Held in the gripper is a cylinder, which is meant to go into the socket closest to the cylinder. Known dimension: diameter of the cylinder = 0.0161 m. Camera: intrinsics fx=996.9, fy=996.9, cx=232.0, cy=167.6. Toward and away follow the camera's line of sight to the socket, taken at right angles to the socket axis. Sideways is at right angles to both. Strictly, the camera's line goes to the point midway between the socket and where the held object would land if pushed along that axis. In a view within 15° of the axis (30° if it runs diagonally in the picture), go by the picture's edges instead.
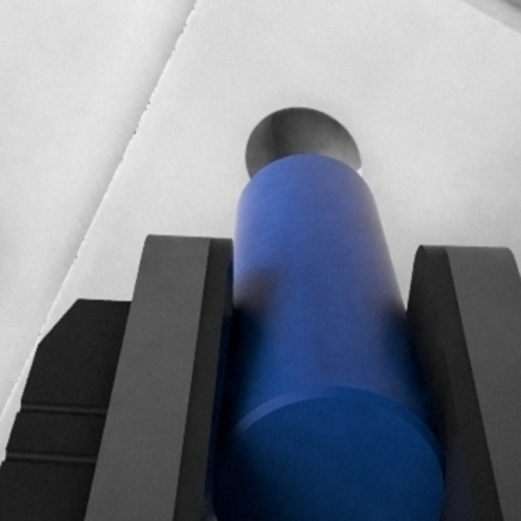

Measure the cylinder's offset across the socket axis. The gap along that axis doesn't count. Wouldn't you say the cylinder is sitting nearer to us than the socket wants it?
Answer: Yes
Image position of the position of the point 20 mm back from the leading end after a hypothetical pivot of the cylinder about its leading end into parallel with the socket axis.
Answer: [257, 312]
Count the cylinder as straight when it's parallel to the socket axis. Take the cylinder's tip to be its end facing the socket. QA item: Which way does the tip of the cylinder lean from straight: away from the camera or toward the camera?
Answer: The tip leans 12° away from the camera.
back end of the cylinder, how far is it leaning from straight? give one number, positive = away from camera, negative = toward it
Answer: -12°
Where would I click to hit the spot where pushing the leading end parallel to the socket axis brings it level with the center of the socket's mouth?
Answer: [354, 129]
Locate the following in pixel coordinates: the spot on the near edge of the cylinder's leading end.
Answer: [338, 158]
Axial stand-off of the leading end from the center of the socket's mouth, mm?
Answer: 28.2 mm
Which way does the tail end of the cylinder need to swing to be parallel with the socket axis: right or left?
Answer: Left
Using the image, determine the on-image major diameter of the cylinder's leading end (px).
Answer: 142
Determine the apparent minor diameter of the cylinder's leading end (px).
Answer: 131
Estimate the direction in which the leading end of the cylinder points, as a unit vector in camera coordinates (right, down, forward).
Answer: [0.04, -0.32, 0.95]
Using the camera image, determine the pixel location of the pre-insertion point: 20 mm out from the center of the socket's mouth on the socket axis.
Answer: [264, 227]
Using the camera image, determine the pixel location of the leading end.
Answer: [306, 219]
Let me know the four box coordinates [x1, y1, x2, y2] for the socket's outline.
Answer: [245, 108, 360, 216]
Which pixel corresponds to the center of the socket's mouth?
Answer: [302, 163]
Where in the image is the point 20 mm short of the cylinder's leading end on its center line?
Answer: [313, 298]
